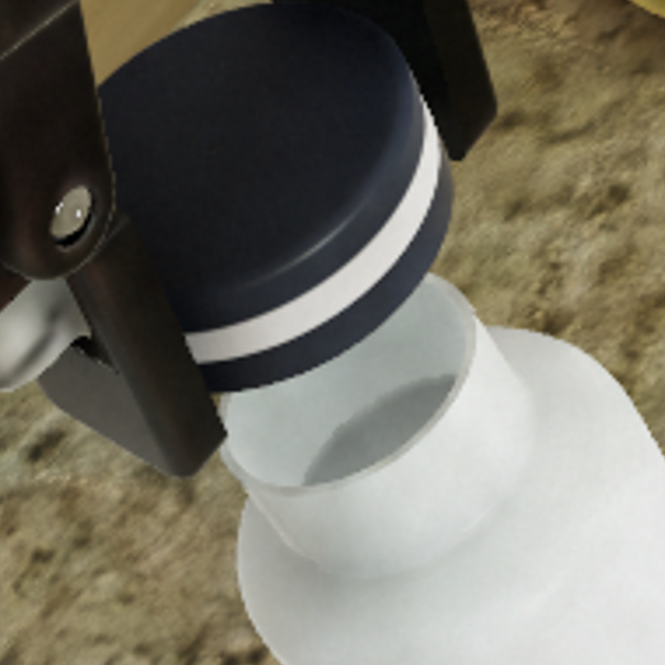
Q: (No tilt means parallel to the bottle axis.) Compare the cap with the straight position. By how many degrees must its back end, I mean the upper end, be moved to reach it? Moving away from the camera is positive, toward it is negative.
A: +7°
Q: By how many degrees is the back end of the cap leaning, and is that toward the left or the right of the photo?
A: 5°, toward the right.
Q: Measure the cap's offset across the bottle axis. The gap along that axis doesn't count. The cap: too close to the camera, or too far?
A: Too close
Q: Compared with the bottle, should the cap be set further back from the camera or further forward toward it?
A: Further back
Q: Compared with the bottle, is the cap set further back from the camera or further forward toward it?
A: Further forward
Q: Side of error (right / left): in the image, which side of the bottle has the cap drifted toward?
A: Right
